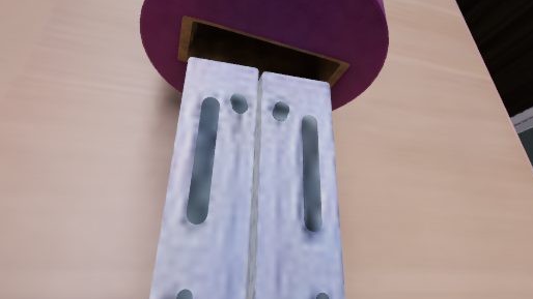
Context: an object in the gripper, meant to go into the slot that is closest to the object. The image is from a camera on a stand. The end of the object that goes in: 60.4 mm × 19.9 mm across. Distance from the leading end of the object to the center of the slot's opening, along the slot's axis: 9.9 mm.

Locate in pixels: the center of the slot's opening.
(262, 61)

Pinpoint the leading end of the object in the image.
(257, 80)

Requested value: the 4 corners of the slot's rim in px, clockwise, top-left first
(192, 20), (341, 63), (316, 94), (186, 60)

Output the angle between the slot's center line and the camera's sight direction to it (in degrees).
48°

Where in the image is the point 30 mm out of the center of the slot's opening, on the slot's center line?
(256, 118)

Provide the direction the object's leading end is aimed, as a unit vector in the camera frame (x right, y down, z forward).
[0.03, -0.90, 0.44]

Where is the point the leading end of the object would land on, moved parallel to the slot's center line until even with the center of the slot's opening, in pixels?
(259, 63)

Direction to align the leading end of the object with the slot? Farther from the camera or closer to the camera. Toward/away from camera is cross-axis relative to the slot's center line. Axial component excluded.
Closer

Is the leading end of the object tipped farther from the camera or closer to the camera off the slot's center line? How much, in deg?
Closer, 5°

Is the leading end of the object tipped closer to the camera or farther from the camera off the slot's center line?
Closer

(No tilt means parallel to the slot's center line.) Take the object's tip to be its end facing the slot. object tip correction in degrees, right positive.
3

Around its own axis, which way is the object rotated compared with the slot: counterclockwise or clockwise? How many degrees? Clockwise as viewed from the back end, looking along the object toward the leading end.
Counterclockwise, 1°

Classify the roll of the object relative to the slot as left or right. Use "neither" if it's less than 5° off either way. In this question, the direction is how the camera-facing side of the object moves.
neither

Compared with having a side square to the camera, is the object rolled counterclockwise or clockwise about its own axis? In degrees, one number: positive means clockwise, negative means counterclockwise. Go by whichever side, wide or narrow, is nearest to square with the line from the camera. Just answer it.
14
